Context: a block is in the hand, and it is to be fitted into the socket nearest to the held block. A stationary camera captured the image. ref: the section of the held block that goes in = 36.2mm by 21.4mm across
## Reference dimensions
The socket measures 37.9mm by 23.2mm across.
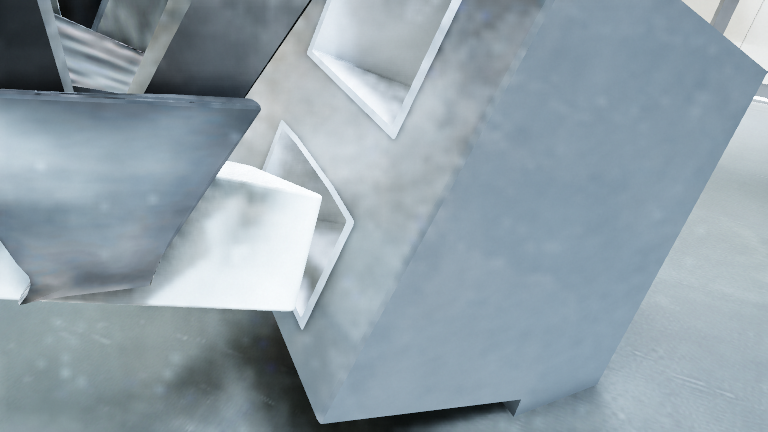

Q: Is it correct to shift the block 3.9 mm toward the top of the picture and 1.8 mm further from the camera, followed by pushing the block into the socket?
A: Not yet. Turn the block 21° clockwise, as seen from its rear end. Then make that move, and guide it straight in.
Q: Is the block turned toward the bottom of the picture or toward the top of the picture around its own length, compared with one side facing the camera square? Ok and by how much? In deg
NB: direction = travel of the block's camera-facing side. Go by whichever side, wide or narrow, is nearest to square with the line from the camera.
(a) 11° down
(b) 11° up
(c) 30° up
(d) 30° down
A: a
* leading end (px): (272, 229)
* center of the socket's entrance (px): (291, 213)
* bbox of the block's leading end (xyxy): [231, 166, 327, 312]
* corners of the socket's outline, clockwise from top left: (283, 125), (348, 217), (300, 317), (250, 210)
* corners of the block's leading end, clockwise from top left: (252, 166), (327, 197), (298, 312), (231, 254)
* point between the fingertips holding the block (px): (55, 228)
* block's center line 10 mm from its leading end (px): (224, 223)
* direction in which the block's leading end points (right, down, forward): [0.79, 0.15, 0.60]
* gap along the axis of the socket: 4.5 mm
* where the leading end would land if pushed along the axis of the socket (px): (292, 232)
